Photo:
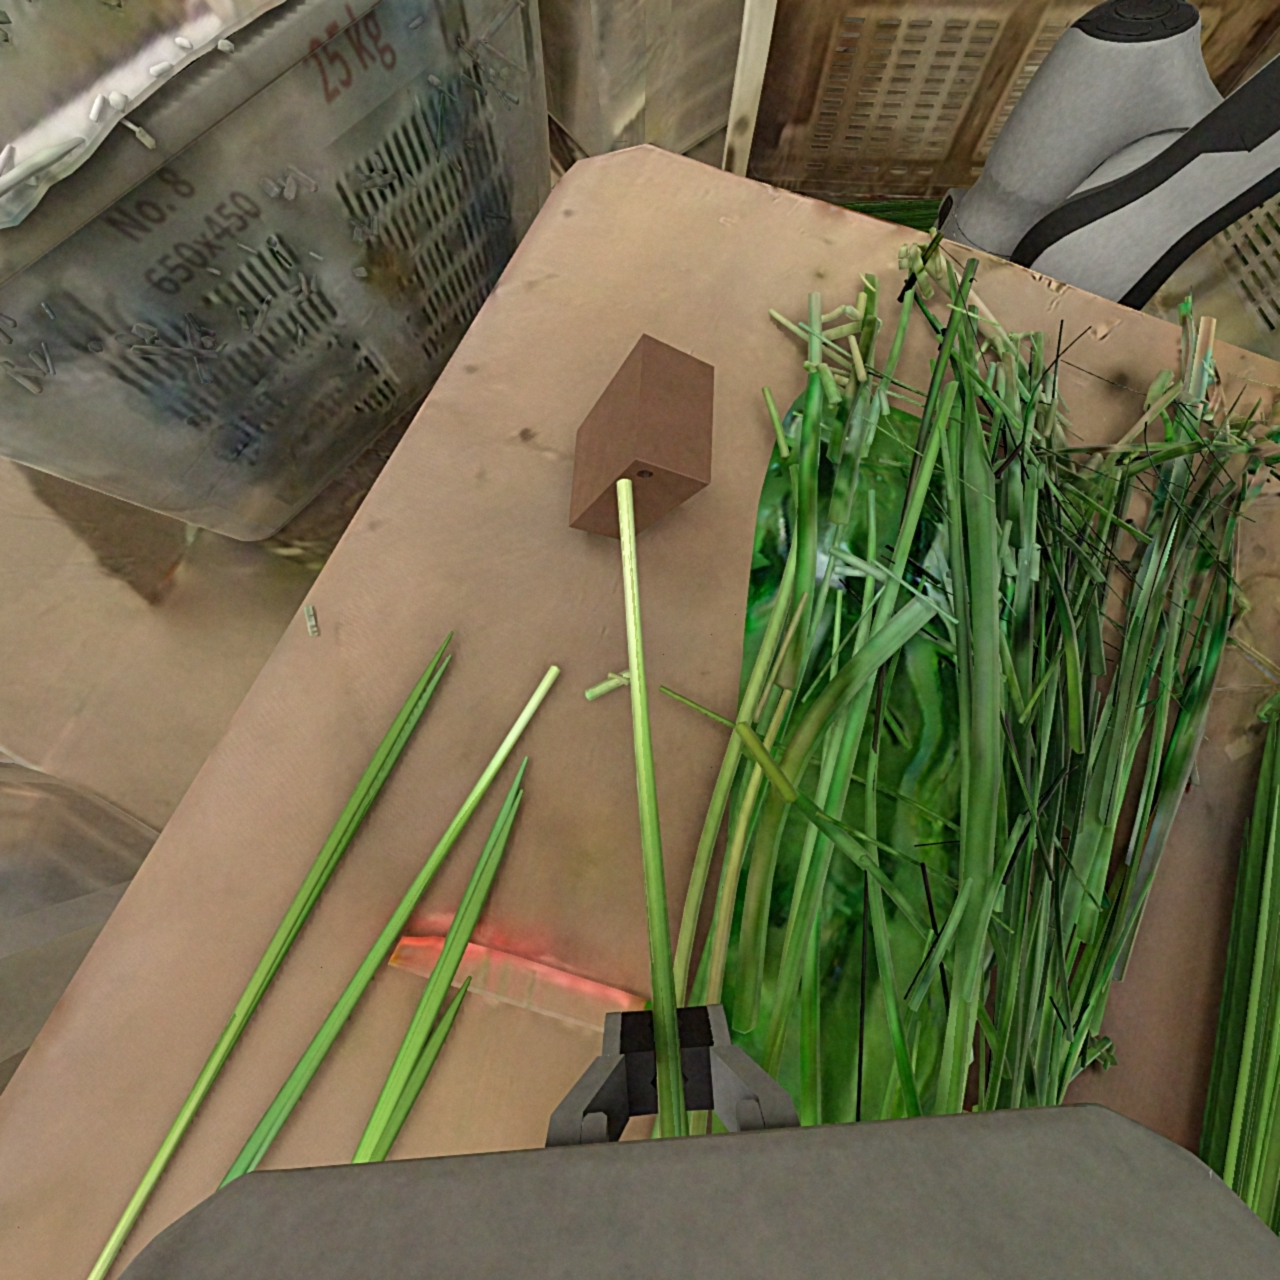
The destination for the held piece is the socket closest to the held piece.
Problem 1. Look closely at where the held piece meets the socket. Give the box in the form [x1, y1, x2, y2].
[540, 430, 680, 570]
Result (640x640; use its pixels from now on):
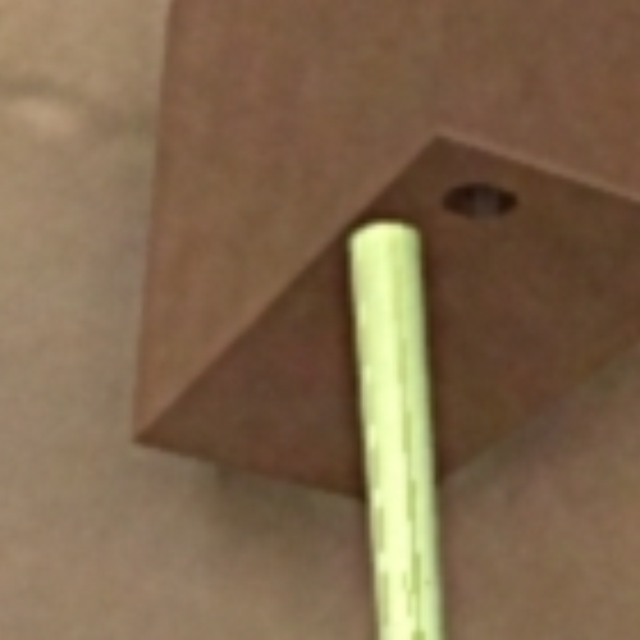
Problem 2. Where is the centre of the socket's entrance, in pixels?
(478, 201)
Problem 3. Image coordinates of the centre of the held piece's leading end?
(383, 223)
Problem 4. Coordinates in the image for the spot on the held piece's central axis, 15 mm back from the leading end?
(397, 426)
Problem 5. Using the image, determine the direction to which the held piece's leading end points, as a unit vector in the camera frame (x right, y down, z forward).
[-0.07, -1.00, 0.07]
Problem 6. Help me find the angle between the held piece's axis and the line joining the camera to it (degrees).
68
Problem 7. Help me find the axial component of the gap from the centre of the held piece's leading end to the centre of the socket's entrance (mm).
5
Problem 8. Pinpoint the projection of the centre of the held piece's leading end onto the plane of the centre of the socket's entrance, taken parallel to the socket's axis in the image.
(387, 158)
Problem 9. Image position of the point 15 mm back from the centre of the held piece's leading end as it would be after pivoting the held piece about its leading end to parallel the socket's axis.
(370, 417)
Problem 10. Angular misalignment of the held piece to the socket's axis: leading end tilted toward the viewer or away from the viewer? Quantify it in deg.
6 degrees toward
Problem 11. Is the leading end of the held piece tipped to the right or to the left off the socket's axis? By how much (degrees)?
8 degrees left
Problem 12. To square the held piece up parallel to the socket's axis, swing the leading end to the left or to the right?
right
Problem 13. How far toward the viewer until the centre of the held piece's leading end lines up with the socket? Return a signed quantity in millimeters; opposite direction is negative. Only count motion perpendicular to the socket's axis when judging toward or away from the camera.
-5
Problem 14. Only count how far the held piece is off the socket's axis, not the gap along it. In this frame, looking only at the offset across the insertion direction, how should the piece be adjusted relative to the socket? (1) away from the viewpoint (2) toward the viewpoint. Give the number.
1
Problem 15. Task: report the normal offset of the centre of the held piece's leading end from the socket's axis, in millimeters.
9
